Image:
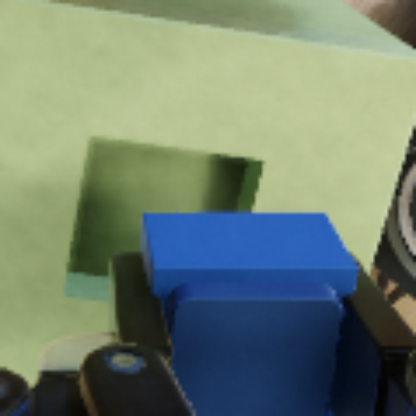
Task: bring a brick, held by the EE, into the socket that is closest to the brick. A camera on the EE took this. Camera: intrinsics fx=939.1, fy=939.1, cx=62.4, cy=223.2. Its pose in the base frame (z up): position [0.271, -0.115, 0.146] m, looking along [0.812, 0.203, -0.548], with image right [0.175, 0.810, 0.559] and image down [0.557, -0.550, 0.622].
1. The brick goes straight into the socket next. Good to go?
No. Tilt the brick's rear end 5° nearer to the camera, pivoting on its leading end. Turn it 8° clockwise, as seen from its rear end. Move the brick 8 mm to the left and 4 mm nearer to the camera. Then push it straight in.

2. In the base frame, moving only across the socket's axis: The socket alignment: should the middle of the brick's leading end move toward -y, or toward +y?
-y

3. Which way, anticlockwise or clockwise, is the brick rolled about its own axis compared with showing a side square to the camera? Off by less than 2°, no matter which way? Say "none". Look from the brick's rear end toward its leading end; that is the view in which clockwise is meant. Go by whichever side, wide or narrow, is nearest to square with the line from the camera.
clockwise

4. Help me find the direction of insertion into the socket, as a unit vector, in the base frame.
[0.54, 0.38, -0.75]

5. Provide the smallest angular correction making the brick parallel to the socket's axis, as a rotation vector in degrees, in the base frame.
[-1, -4, -3]

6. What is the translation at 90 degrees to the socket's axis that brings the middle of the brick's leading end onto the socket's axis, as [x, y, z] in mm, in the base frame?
[-2.9, -6.8, -5.6]

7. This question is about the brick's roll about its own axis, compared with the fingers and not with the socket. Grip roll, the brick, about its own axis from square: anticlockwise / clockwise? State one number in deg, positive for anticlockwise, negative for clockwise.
0

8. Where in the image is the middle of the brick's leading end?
(226, 291)

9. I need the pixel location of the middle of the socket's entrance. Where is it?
(160, 230)

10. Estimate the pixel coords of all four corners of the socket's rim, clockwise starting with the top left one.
(89, 135), (264, 160), (226, 317), (62, 296)

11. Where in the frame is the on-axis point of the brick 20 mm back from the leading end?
(247, 355)

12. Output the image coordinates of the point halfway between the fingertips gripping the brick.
(226, 302)

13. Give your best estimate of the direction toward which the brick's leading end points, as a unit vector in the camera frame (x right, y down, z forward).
[-0.01, -0.46, 0.89]

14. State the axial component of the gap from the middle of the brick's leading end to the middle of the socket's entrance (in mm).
26 mm

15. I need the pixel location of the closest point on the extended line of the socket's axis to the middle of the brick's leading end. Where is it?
(176, 284)

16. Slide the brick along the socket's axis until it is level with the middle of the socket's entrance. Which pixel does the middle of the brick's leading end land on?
(204, 236)

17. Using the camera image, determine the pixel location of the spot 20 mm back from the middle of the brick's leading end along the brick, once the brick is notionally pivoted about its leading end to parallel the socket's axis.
(248, 346)
